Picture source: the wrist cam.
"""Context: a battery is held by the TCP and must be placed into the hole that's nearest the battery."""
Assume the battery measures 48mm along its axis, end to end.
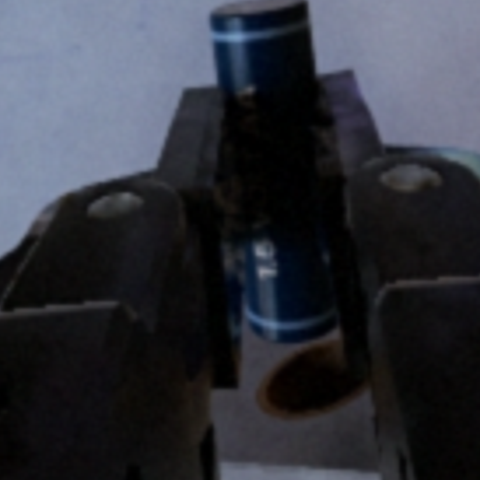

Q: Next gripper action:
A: Swing the battery's rear end 12 deg to the left and 10 deg further from the camera, pivoting on its leading end. Shift the battery 2.2 mm further from the camera. Then push it straight in.
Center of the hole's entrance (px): [319, 375]
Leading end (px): [295, 322]
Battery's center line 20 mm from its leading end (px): [278, 192]
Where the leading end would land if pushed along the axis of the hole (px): [317, 383]
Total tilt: 16 deg
